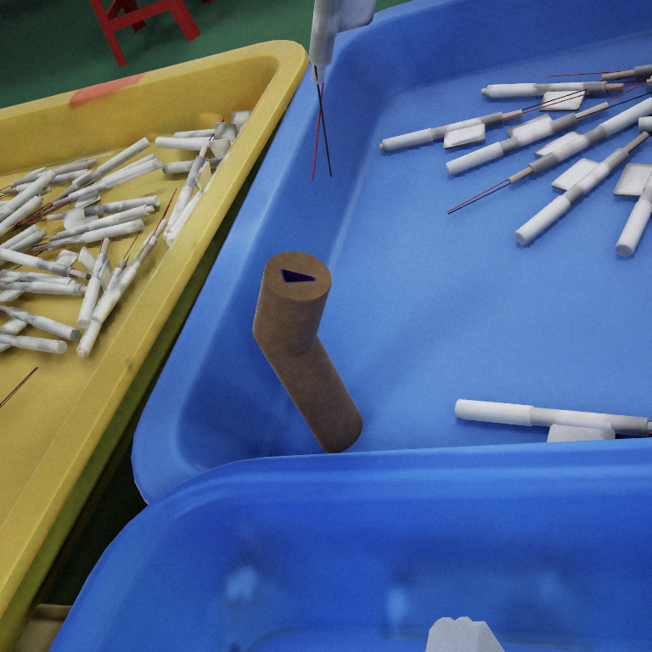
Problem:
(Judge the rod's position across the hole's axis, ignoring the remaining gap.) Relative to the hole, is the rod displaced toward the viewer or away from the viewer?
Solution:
Away from the viewer
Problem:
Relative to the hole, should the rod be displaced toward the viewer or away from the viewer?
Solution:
Toward the viewer
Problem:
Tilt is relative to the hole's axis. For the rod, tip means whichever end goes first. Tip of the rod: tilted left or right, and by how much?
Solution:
Right by 3°
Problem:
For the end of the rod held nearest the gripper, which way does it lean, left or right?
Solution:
left
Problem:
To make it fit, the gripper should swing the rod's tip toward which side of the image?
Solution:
Left
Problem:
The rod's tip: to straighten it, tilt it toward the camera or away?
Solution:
Toward, by 12°.
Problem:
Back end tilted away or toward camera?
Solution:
toward
